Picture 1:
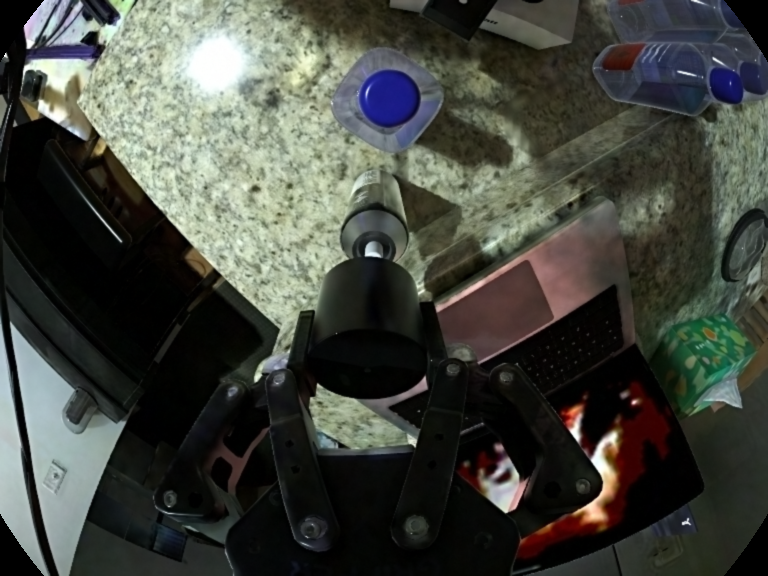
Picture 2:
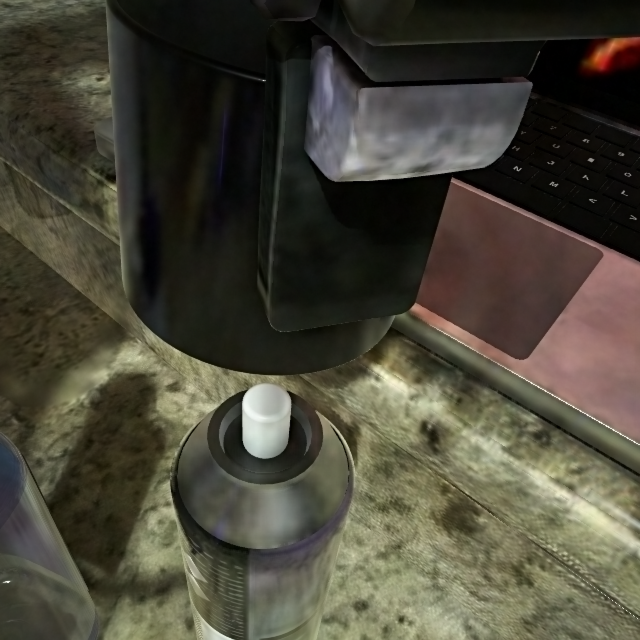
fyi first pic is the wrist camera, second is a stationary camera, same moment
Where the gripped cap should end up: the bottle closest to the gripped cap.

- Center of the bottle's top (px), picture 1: [373, 260]
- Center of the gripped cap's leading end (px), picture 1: [368, 297]
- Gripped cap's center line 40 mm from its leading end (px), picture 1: [367, 357]
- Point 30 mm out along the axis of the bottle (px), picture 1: [372, 287]
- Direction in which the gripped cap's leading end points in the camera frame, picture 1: [-0.03, -0.64, 0.77]
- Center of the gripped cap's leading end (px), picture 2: [264, 274]
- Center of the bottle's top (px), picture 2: [267, 399]
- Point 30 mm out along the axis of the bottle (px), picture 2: [270, 310]
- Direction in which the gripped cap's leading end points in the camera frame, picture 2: [-0.17, 0.73, 0.67]
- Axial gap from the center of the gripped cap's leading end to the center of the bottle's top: 42 mm
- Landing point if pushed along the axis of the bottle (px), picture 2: [261, 407]
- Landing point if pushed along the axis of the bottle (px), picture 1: [370, 258]
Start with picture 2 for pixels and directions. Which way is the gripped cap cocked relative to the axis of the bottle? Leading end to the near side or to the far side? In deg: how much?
Near side, 2°
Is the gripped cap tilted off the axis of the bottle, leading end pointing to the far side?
No
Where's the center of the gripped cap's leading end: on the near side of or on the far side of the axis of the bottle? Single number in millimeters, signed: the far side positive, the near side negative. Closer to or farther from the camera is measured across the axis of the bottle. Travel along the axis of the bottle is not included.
-2
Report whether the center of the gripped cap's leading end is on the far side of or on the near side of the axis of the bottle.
Near side
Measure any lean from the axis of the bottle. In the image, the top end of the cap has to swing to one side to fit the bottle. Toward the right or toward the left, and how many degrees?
Toward the left, 5°
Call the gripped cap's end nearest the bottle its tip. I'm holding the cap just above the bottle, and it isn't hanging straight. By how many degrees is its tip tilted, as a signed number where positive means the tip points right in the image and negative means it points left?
-5°
